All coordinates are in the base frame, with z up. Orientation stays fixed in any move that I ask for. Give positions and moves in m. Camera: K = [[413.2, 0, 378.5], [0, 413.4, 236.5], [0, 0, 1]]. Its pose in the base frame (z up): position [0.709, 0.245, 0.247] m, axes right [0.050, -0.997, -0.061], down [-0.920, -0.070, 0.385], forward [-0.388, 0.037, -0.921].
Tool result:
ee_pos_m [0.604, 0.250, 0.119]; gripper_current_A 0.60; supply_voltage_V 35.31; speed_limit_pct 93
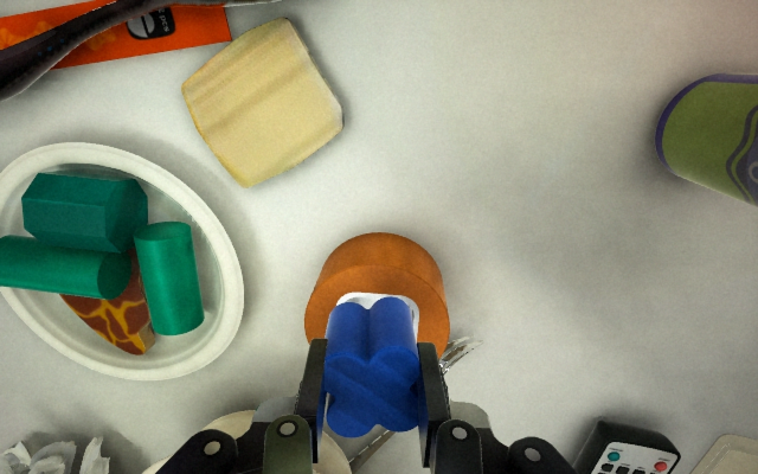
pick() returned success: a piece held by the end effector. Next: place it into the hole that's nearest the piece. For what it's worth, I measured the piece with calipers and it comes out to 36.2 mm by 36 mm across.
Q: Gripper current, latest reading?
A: 0.60 A

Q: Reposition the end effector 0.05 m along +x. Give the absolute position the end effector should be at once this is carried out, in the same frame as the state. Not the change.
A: [0.654, 0.250, 0.119]
